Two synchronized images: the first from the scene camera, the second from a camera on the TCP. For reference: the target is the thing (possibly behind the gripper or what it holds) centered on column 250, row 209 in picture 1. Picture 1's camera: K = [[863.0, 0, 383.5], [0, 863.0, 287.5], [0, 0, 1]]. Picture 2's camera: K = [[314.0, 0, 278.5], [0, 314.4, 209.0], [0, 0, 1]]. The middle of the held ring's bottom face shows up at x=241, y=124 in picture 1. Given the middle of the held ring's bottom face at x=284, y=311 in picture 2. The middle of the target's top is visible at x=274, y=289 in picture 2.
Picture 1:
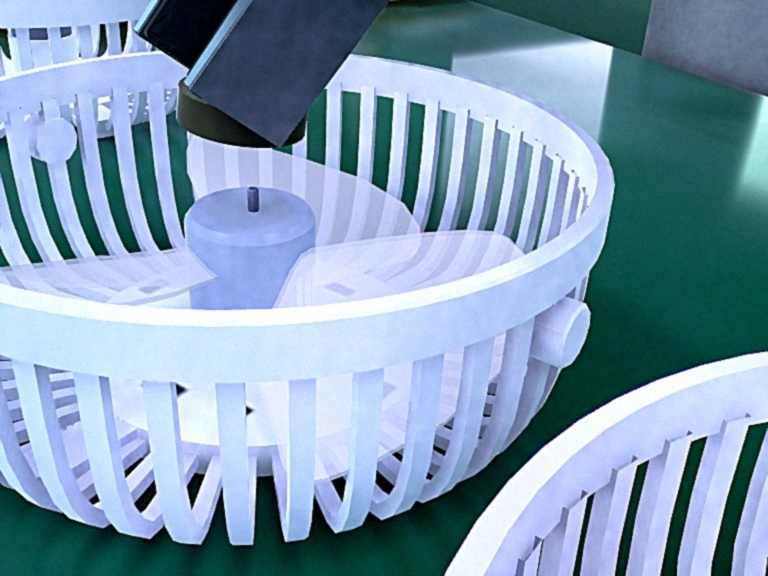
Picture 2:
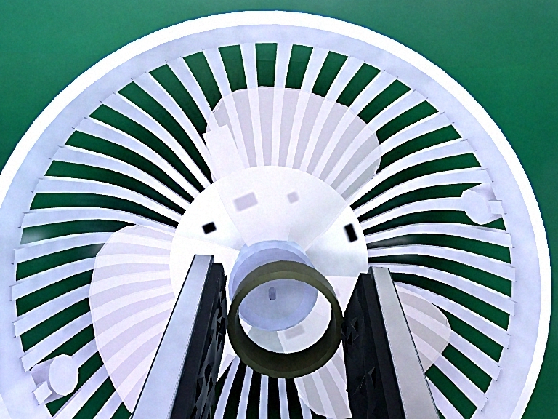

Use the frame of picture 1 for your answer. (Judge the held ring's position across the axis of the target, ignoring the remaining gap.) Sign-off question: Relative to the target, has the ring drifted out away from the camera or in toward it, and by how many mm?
Out away from the camera, 2.0 mm

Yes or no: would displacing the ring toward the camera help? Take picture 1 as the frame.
Yes

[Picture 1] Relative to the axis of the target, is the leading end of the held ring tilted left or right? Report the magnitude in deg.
7° left

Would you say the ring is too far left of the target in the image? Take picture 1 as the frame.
Yes
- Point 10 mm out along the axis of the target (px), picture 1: x=248, y=169
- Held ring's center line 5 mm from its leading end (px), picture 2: x=285, y=321
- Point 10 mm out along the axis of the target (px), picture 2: x=275, y=299
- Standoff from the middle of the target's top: 19.9 mm
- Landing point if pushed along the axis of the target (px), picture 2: x=281, y=288
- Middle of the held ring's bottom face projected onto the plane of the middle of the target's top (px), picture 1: x=244, y=206

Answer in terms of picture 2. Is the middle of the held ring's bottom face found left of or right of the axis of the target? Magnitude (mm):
2.3 mm right

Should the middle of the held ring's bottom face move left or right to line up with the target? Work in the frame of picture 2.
Left
